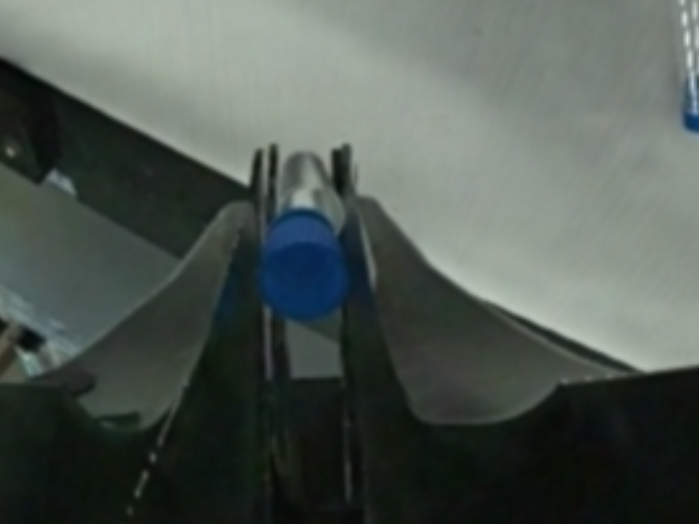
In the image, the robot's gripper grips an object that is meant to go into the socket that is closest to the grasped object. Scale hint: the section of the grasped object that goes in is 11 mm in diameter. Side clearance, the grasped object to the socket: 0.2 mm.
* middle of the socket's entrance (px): (310, 215)
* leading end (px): (300, 234)
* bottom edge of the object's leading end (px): (300, 265)
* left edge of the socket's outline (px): (279, 215)
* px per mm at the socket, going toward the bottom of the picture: 5.4
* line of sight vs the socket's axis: 9°
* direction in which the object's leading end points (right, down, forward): [-0.01, -0.21, 0.98]

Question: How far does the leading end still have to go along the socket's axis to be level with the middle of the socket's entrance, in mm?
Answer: Unclear when looking along the axis: about 12 to 30 mm. A side view would settle it.
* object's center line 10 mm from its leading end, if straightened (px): (301, 246)
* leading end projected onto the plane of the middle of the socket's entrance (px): (299, 214)

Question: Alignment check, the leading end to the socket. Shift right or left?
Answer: right

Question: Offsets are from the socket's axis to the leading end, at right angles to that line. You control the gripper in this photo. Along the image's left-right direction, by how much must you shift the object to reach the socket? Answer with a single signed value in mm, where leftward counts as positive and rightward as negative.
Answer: -2.1 mm

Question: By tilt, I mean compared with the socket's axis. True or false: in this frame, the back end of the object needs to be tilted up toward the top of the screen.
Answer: True

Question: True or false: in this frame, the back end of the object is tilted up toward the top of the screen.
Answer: False

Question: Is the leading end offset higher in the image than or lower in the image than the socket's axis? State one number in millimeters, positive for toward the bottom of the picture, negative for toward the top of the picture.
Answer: -0.3

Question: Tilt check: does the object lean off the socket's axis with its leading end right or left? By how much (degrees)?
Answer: 0°
